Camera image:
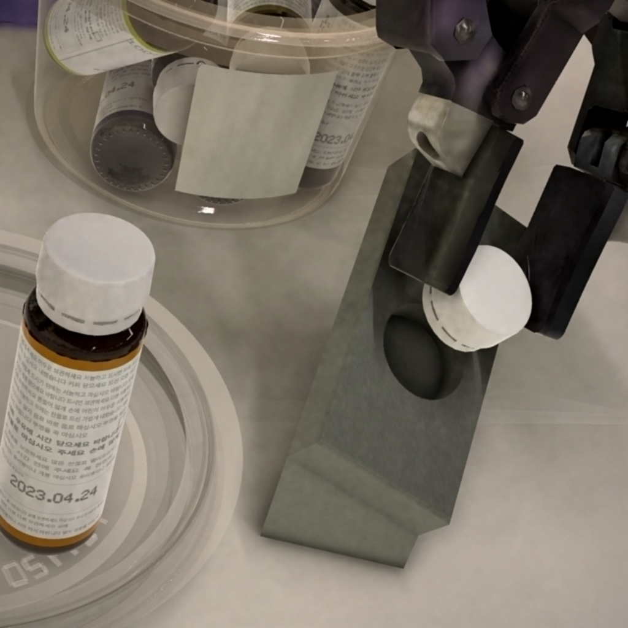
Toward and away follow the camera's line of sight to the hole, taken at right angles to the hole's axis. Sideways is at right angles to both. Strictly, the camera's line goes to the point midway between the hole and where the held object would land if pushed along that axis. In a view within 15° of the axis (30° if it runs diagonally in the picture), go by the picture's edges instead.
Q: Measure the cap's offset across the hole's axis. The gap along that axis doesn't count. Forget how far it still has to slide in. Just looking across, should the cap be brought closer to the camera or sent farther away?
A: closer

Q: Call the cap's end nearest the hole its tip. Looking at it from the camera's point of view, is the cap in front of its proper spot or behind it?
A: behind

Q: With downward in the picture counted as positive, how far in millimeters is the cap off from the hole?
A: -5 mm

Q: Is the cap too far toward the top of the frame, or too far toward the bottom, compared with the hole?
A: Too far toward the top
